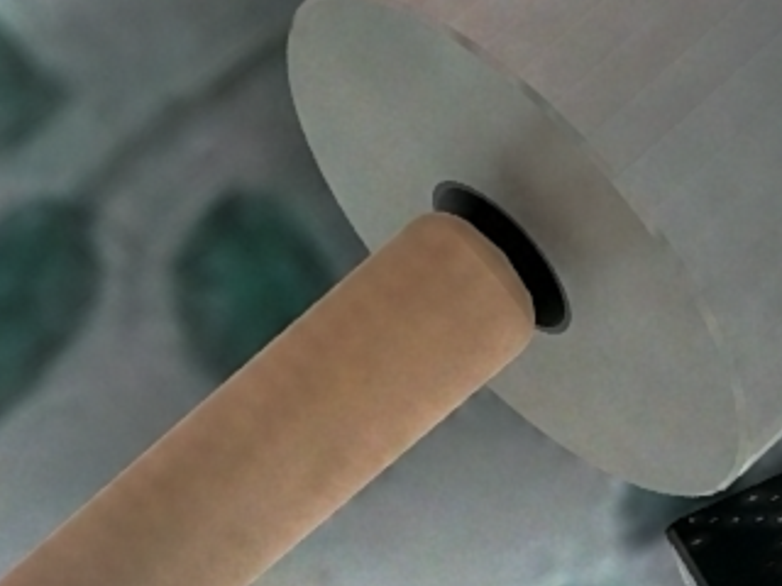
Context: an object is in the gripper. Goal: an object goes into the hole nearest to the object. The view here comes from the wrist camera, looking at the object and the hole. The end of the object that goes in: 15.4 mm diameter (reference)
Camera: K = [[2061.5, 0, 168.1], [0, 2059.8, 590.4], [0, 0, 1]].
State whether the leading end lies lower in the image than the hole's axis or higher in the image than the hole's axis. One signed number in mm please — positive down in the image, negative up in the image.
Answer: -0.2
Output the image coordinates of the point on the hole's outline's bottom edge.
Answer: (559,325)
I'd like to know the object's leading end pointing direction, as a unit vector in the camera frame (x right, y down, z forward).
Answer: [0.75, -0.65, -0.12]
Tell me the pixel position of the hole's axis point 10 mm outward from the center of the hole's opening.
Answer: (424,325)
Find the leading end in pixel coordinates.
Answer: (503,252)
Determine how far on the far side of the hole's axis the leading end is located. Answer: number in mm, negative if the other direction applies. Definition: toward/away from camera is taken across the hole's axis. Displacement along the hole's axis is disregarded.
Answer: -10.6
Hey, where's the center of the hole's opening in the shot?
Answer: (500,258)
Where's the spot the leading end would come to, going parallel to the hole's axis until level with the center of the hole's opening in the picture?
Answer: (531,228)
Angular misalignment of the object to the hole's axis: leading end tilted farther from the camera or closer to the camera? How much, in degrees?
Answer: 14.7° closer
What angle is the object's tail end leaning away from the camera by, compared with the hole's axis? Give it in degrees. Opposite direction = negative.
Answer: 14.7
